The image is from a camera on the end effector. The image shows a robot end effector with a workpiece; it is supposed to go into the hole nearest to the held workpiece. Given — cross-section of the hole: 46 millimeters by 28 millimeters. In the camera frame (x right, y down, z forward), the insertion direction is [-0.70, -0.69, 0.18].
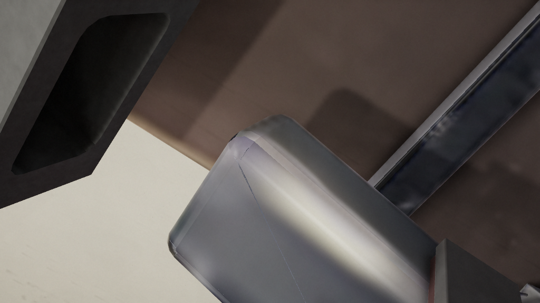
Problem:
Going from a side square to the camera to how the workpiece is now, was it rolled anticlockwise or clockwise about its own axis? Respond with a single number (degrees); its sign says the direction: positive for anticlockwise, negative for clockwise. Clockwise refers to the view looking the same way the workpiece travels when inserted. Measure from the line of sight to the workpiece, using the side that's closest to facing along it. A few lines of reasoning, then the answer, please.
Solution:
Across its leading end, its midline runs from (184, 224) to (255, 118)
Square to the camera, that would run from (165, 232) to (269, 118)
So it's rolled about 36° anticlockwise
Final answer: 36
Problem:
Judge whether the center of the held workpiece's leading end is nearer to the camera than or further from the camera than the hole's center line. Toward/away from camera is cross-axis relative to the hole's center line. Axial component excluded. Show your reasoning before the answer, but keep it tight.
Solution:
Leading end at (217, 174), hole at (91, 95)
Gap along the axis ≈ 27.0 mm
Pushed straight in, it lands at (149, 105)
Its miss has a component of 46.2 px further from the camera
Scale that way ≈ 1.62 px/mm
Offset = 46.2 / 1.62 = 28.5 mm
Final answer: Further
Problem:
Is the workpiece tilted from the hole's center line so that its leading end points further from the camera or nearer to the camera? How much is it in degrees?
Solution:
0 degrees
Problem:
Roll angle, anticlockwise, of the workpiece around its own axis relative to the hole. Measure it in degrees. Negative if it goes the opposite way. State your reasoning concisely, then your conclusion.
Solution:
Across its leading end, its midline runs from (184, 224) to (255, 118)
Matched to the hole, that would run from (182, 225) to (257, 117)
So it's rolled about 3° anticlockwise
Final answer: 3
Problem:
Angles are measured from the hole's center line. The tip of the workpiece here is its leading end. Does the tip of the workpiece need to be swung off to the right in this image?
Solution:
Yes.
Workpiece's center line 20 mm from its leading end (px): (274, 225)
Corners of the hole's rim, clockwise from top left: (90, 16), (177, 11), (92, 151), (4, 180)
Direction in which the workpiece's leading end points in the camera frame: [-0.74, -0.65, 0.17]
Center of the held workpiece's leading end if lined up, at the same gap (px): (173, 179)
